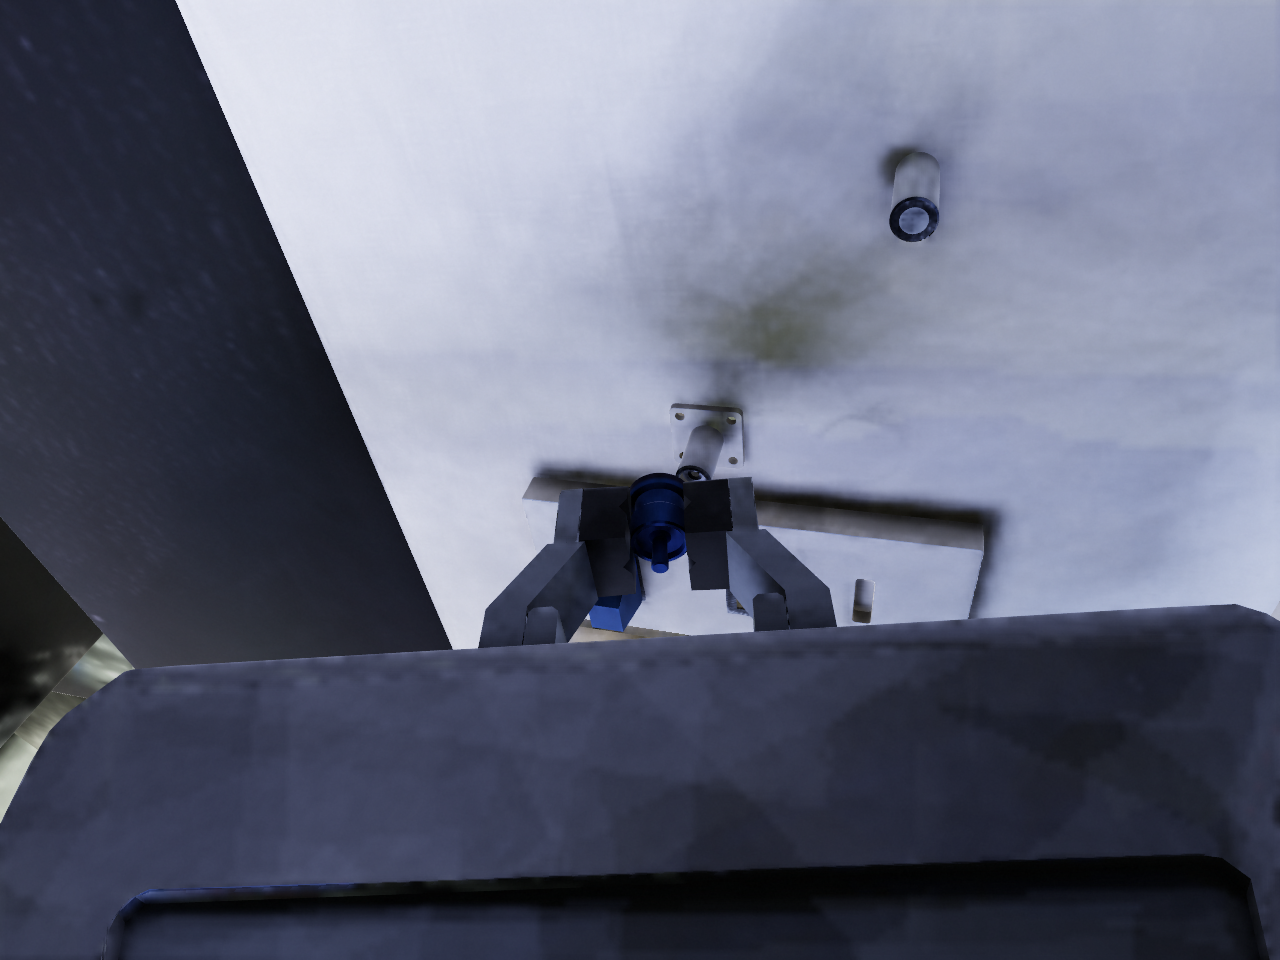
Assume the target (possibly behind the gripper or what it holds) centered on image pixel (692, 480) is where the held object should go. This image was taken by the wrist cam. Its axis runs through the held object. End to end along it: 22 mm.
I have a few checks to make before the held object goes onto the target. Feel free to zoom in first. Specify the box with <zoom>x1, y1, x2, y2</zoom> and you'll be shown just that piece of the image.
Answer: <zoom>560, 420, 730, 590</zoom>
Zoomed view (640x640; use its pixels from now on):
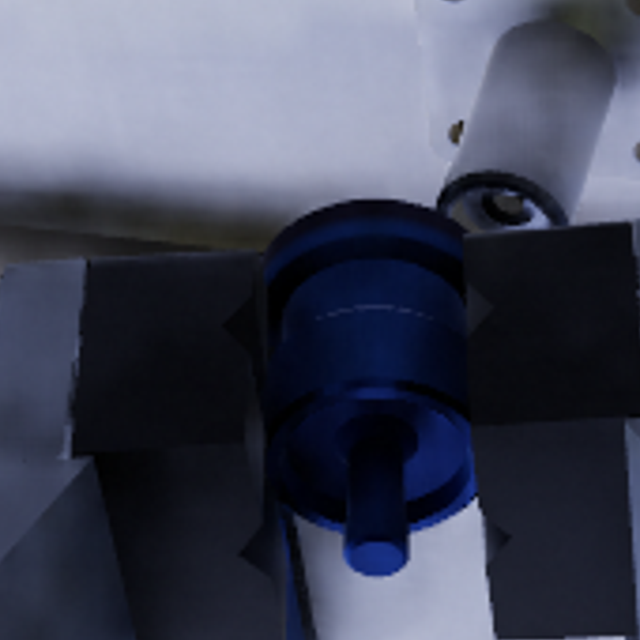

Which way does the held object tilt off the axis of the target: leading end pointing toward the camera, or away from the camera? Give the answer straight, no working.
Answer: Away

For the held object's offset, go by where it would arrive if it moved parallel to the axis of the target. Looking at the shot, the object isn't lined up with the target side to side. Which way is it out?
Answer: Left

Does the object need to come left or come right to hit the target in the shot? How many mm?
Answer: Right, 6.1 mm

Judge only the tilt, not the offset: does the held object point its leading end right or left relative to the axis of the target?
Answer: Left

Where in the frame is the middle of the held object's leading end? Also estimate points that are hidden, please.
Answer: [374, 281]

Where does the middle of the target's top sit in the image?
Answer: [499, 229]

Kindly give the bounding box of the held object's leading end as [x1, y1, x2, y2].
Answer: [255, 192, 494, 365]

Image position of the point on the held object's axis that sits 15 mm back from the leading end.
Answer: [376, 467]

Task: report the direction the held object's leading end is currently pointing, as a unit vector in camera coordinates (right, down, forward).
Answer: [0.01, -0.68, 0.73]

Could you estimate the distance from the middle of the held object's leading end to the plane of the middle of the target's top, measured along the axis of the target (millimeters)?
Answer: 6.4 mm

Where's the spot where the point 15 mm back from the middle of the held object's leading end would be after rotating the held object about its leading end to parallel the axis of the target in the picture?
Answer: [308, 461]

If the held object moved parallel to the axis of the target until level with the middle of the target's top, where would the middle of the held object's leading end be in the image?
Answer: [400, 210]
